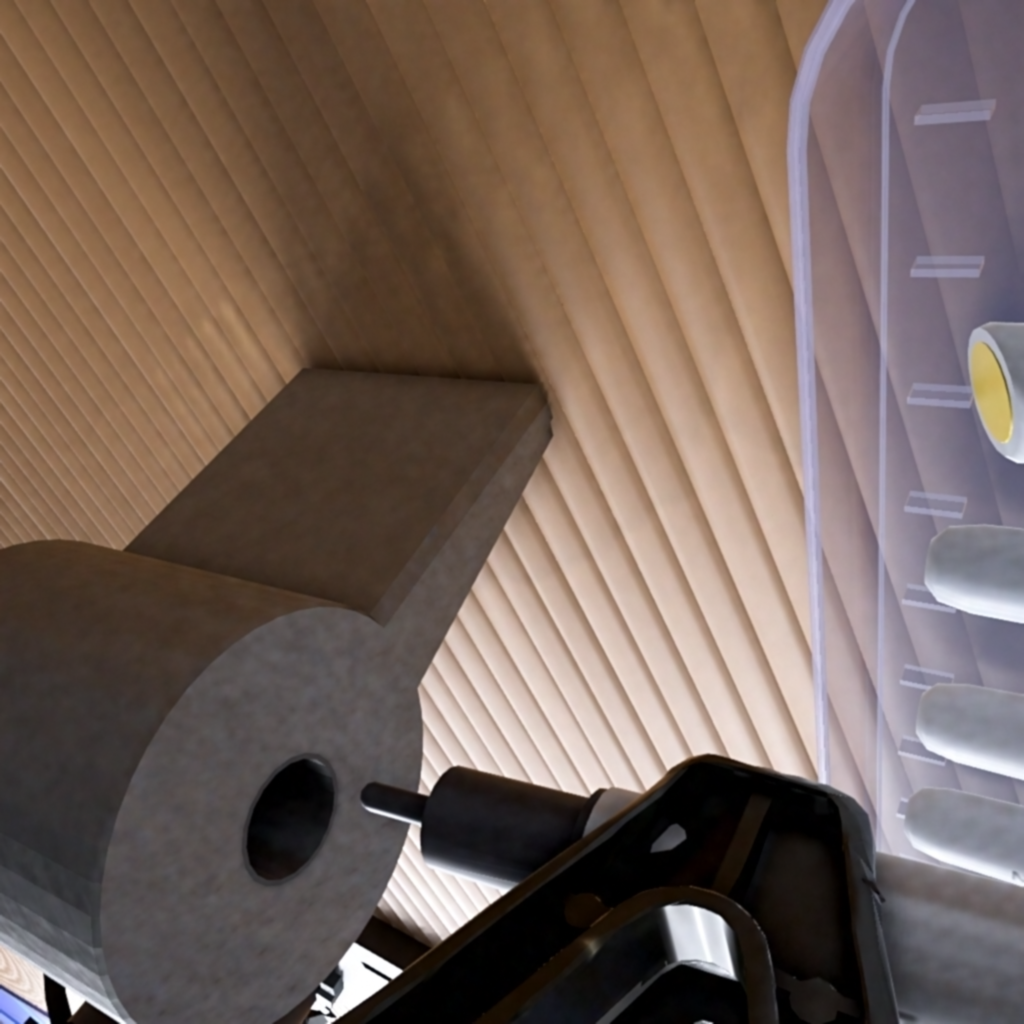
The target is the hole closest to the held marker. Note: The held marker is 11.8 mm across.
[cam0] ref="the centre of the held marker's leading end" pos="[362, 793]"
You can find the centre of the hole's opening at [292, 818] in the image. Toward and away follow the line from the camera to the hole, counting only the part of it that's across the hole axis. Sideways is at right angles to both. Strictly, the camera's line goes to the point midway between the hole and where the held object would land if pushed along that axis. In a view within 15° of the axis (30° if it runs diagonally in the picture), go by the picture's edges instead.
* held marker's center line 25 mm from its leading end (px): [607, 860]
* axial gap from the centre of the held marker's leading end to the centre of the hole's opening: 10.1 mm
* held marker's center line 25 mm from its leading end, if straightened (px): [597, 880]
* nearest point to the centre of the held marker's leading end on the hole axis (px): [367, 849]
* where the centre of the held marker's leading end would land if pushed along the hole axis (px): [286, 764]
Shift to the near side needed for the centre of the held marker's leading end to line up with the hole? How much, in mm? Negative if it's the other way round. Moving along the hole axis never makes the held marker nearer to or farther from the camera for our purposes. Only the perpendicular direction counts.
-4.4
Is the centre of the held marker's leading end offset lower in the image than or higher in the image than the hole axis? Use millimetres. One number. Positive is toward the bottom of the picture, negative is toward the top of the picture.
-4.6
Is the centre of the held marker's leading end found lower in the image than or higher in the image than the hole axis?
higher
